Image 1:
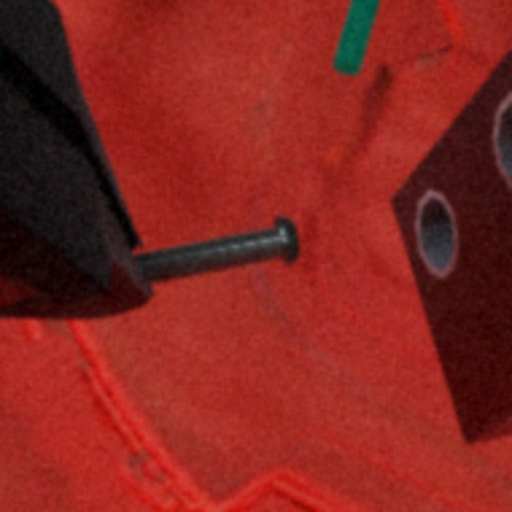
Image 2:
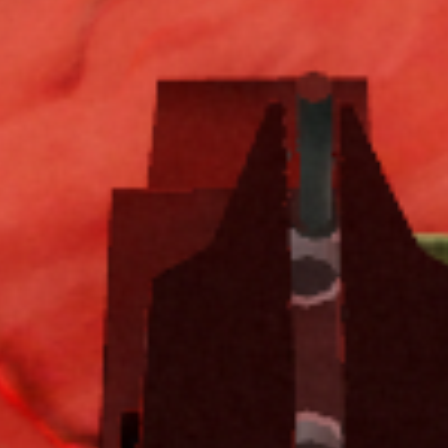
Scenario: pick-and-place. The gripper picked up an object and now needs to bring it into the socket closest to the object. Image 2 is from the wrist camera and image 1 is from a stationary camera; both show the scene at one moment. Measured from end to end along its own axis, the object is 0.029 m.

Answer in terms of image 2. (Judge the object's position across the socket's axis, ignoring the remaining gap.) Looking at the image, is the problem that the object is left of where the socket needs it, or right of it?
It's right of it.
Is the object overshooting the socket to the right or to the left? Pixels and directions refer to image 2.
right
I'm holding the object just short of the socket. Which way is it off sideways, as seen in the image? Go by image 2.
Right.
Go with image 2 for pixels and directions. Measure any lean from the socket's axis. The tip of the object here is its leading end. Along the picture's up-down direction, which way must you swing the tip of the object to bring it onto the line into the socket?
Upward
